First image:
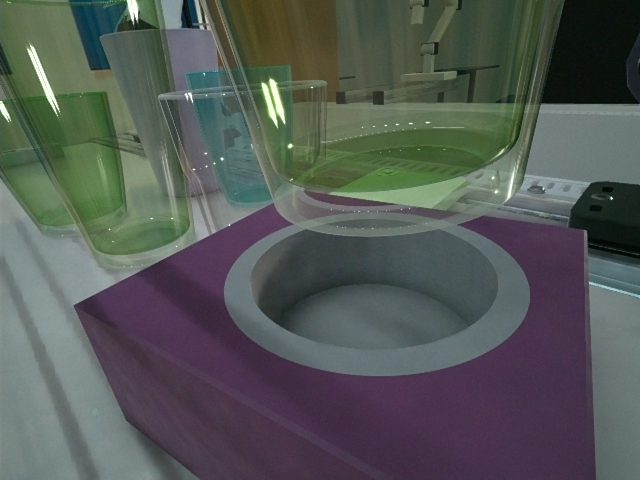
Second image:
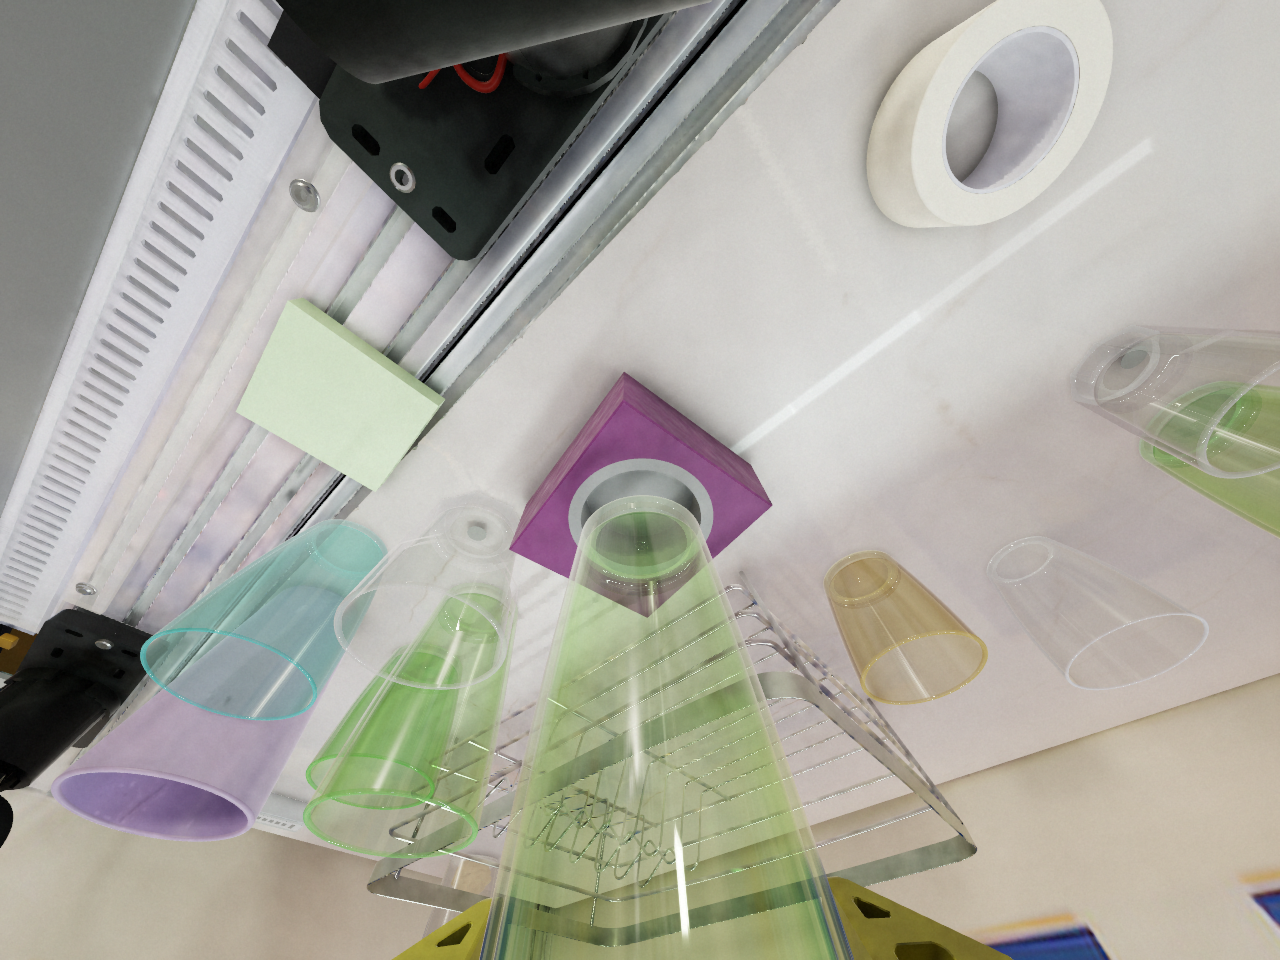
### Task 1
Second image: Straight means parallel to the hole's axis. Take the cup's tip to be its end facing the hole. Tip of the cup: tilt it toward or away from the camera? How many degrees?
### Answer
Away, 5.3°
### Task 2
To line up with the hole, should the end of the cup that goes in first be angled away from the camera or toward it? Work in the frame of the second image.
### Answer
away
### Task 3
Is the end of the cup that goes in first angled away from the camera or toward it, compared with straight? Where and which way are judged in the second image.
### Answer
toward
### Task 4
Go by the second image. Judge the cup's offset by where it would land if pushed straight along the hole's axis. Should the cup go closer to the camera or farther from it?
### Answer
Farther
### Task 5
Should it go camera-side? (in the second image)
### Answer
No.
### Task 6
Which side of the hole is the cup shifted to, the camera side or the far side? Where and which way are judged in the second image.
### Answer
The camera side, 6 mm.
